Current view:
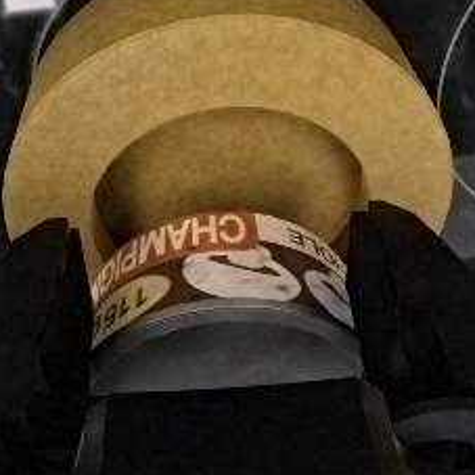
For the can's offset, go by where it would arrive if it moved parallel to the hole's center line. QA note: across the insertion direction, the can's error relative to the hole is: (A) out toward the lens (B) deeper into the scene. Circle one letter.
B
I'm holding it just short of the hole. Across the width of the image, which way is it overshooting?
To the left.
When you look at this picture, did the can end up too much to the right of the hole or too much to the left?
left
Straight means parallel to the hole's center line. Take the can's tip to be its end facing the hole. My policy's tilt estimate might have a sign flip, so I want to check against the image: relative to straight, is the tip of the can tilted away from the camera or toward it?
The tip is tilted away from the camera.
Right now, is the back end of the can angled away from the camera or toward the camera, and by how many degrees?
Toward the camera, 7 degrees
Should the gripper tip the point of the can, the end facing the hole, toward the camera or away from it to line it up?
Toward the camera
